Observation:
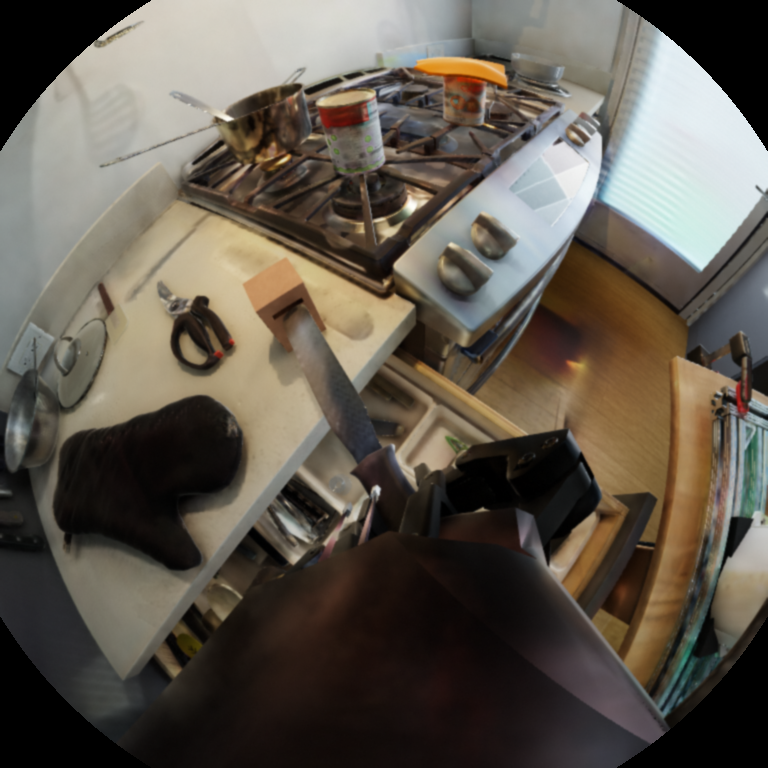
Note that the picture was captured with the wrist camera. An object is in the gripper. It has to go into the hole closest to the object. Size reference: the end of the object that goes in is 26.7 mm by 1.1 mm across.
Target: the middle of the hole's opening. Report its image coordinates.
(287, 308)

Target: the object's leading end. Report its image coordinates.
(290, 309)

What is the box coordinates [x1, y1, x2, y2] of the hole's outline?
[271, 297, 304, 320]

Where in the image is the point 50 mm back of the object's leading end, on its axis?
(309, 344)

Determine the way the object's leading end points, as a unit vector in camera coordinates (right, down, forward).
[-0.49, -0.71, 0.51]

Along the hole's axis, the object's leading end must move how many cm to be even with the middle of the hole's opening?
0.17 cm

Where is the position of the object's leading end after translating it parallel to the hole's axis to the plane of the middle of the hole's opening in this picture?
(289, 308)

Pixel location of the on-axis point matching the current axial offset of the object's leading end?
(288, 309)

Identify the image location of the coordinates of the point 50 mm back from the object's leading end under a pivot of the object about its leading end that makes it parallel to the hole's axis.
(314, 349)

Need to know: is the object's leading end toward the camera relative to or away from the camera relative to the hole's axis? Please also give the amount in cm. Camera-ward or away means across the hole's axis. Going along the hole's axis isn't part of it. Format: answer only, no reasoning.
Away, 0.16 cm

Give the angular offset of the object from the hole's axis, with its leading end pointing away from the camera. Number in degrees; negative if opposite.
10

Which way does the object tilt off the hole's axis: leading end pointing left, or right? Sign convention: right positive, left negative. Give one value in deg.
2

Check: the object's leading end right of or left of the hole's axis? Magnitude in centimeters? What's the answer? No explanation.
Right, 0.18 cm

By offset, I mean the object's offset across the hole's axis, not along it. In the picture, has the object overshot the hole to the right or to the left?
It has overshot to the right.

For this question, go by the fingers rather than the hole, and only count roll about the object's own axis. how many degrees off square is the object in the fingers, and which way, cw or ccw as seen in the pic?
5° ccw

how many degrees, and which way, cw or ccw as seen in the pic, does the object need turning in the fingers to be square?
5° cw

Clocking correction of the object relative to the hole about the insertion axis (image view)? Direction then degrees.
CW 13 deg

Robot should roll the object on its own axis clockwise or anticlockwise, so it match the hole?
clockwise
